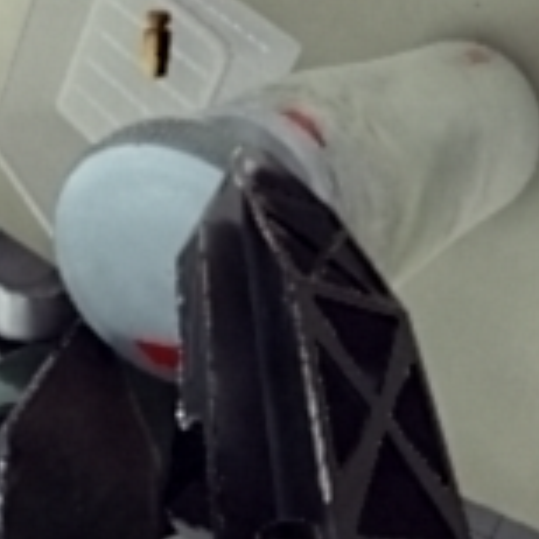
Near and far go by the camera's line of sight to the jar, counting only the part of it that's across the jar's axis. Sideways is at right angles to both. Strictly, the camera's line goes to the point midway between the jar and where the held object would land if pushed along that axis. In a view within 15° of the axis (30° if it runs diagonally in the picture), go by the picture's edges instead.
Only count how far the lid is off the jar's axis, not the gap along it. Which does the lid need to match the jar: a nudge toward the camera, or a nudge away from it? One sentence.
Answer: It needs a nudge toward the camera.

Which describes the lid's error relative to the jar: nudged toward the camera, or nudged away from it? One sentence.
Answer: It's nudged away from the camera.

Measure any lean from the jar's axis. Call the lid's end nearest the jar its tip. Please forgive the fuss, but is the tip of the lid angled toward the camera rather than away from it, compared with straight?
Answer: No

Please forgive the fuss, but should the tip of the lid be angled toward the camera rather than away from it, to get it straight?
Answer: Yes

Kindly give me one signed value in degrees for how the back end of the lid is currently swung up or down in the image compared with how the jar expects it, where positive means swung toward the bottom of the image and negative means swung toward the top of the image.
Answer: +15°

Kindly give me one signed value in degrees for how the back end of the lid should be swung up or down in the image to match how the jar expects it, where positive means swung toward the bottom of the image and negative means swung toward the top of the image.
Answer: -15°

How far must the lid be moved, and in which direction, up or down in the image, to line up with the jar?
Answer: 1 mm up

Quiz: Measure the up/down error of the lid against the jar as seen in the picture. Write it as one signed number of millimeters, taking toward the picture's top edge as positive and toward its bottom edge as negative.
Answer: -1 mm

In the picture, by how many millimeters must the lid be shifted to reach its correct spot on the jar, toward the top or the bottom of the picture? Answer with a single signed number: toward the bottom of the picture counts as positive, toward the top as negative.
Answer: -1 mm
